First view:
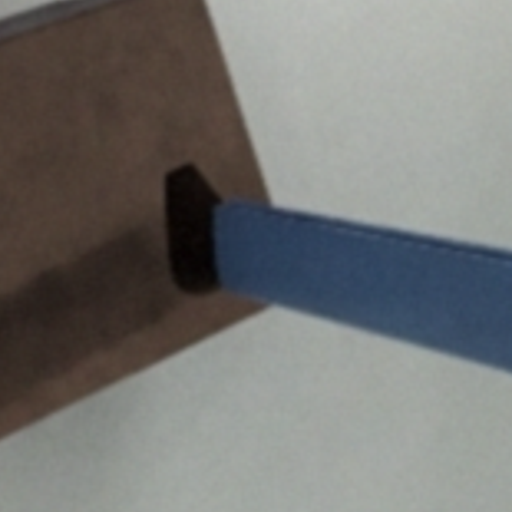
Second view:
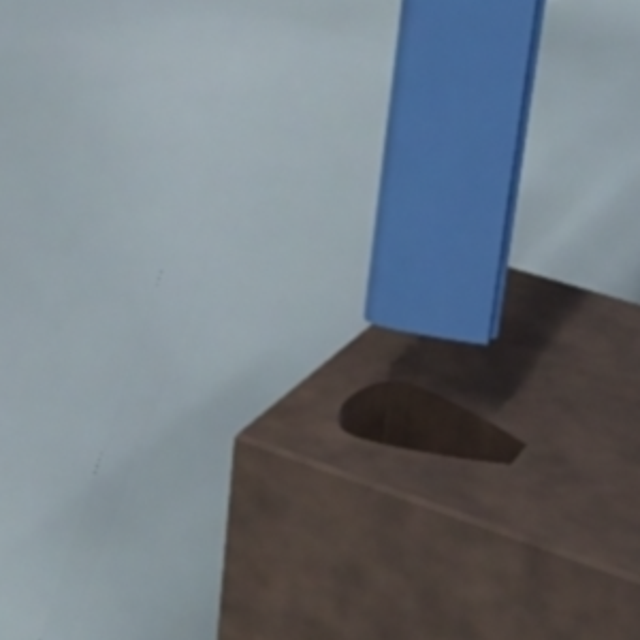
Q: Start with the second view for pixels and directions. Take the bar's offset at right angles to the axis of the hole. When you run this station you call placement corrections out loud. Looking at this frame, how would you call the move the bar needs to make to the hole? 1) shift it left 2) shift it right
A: 2
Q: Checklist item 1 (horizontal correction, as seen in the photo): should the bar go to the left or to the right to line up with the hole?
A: Right
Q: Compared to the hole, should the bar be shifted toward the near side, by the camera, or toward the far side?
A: Toward the near side, 2 mm.
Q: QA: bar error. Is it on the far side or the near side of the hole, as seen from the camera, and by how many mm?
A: Far side, 2 mm
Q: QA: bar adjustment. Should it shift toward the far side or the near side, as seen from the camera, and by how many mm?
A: Near side, 2 mm
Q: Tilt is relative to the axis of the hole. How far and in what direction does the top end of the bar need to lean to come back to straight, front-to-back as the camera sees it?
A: 7° toward the camera
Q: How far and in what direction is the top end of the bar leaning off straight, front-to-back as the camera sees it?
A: 7° away from the camera
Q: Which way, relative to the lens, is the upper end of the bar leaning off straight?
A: Away from the lens
